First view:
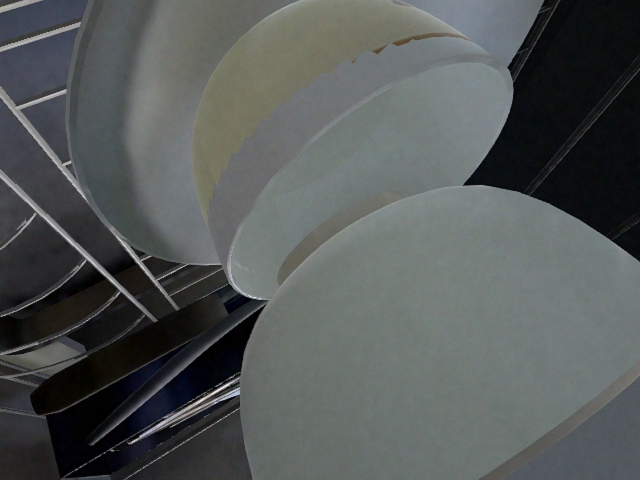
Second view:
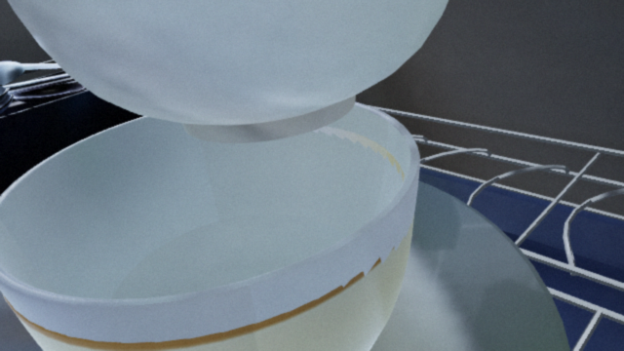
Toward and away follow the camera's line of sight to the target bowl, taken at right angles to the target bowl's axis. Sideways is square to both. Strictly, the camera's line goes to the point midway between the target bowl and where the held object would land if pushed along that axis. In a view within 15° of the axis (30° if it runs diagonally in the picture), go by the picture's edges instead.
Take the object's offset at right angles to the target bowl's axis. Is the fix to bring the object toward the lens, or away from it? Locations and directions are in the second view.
Toward the lens, 7.1 mm.
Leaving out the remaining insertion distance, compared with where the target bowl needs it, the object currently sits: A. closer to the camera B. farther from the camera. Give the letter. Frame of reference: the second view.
B
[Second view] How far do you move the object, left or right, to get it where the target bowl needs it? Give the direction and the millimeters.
19.4 mm left
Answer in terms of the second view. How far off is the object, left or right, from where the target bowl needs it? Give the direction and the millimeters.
19.4 mm right
